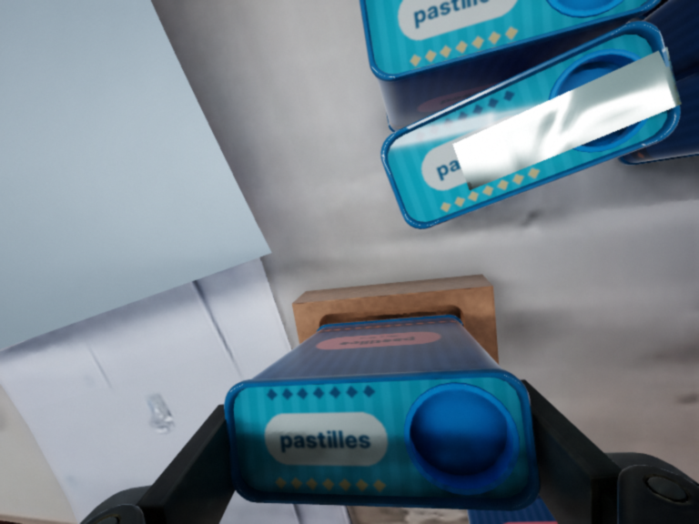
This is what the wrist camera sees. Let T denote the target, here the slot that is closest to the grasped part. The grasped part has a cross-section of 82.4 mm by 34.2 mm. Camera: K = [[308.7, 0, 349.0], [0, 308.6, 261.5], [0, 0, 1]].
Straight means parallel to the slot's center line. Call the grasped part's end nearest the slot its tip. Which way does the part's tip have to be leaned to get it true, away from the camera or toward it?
Toward
